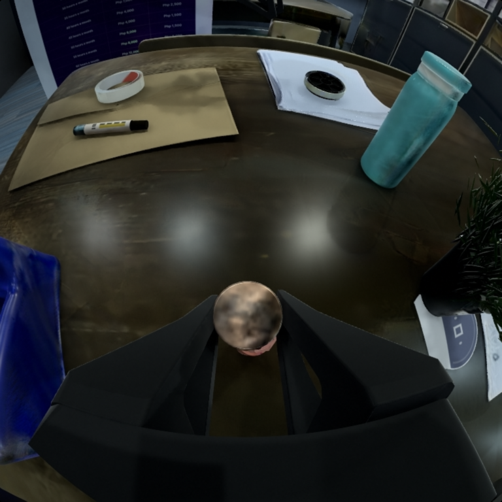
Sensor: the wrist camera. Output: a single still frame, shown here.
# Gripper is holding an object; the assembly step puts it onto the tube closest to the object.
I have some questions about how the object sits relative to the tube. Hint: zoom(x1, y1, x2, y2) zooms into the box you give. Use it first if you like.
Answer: zoom(180, 260, 290, 370)
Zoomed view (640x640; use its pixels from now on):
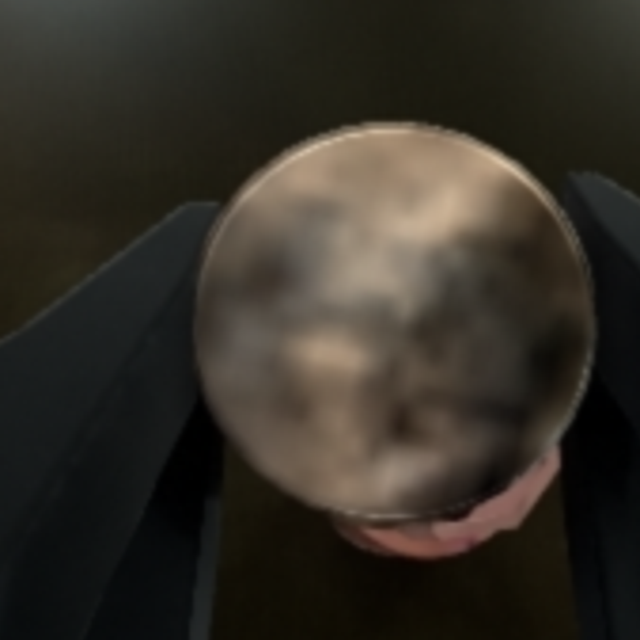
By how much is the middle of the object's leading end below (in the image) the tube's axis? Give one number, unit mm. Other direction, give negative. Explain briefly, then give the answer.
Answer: Leading end at (390, 382), tube at (465, 442)
Gap along the axis ≈ 24.9 mm
Pushed straight on, it lands at (368, 408)
Its miss has a component of 33.2 px toward the top of the picture
Scale that way ≈ 9.47 px/mm
Offset = 33.2 / 9.47 = 3.5 mm
Answer: -3.5
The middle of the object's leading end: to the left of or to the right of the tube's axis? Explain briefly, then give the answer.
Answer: Leading end at (390, 382), tube at (465, 442)
Gap along the axis ≈ 24.9 mm
Pushed straight on, it lands at (368, 408)
Its miss has a component of 96.4 px to the left
Scale that way ≈ 9.57 px/mm
Offset = 96.4 / 9.57 = 10.1 mm
Answer: Left
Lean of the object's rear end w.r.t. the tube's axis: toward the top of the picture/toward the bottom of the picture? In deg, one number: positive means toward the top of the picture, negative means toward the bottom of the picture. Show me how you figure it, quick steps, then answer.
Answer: Leading end at (390, 382)
30 mm back along its center line: (392, 330)
If it were straight, that would be at (432, 332)
The difference has a component of 1.7 px toward the top of the picture
At about 14.79 px/mm, that's 1.7 / 14.79 = 0.1 mm
Its rear end leans asin(0.1 / 30) = 0° that way
Answer: 0
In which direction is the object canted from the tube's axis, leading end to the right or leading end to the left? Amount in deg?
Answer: Right, 5°
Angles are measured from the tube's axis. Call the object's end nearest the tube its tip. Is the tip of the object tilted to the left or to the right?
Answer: The tip is tilted to the right.
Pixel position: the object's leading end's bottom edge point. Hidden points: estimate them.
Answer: (390, 530)
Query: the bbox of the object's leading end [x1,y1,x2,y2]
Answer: [242, 238, 538, 530]
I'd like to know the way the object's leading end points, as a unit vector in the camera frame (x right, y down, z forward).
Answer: [-0.02, 0.41, 0.91]
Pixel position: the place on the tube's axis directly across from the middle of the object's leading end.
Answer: (505, 422)
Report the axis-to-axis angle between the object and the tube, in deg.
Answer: 5°
